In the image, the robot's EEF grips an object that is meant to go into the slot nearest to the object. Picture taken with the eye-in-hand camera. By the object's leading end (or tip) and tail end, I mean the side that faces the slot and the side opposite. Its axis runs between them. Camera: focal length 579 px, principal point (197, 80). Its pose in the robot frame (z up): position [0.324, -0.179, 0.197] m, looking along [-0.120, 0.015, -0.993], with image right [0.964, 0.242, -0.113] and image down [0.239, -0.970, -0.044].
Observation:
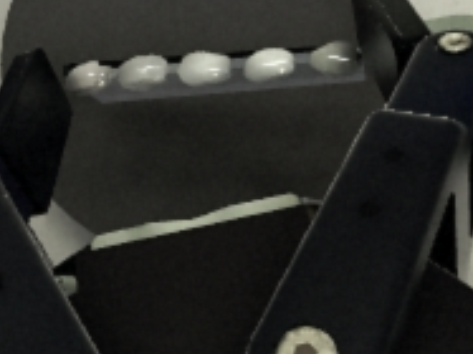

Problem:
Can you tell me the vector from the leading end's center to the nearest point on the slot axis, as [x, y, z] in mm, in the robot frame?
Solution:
[-13.8, 5.0, 0.0]

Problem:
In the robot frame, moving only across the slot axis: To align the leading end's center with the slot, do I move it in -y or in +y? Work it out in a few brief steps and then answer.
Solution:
Move right ≈ -12.1 mm, along [0.97, 0.24, 0.00]
Move down in the image ≈ -8.2 mm, along [0.24, -0.97, 0.00]
y: -12.1 × 0.24 + -8.2 × -0.97 = 5.0 mm
Answer: +y

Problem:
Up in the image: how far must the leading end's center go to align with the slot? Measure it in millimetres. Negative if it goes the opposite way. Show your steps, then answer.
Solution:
Leading end at (226, 89), slot at (187, 62)
Gap along the axis ≈ 6.6 mm
Pushed straight in, it lands at (228, 89)
Its miss has a component of 27.6 px down in the image
Scale that way ≈ 3.36 px/mm
Offset = 27.6 / 3.36 = 8.2 mm
Answer: +8.2

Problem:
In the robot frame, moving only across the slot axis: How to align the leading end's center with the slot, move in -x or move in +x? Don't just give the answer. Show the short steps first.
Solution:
Move right ≈ -12.1 mm, along [0.97, 0.24, 0.00]
Move down in the image ≈ -8.2 mm, along [0.24, -0.97, 0.00]
x: -12.1 × 0.97 + -8.2 × 0.24 = -13.7 mm
Answer: -x

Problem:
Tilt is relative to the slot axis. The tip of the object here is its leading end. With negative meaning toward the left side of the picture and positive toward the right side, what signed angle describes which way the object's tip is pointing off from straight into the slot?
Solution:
+8°

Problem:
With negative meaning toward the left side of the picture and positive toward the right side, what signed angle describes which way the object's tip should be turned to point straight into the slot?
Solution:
-8°

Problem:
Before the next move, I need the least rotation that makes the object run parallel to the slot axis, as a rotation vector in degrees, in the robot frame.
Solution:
[5, 9, 0]

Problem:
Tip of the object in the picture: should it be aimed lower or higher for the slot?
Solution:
higher
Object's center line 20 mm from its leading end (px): (211, 76)
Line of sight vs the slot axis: 9°
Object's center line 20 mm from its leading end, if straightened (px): (221, 86)
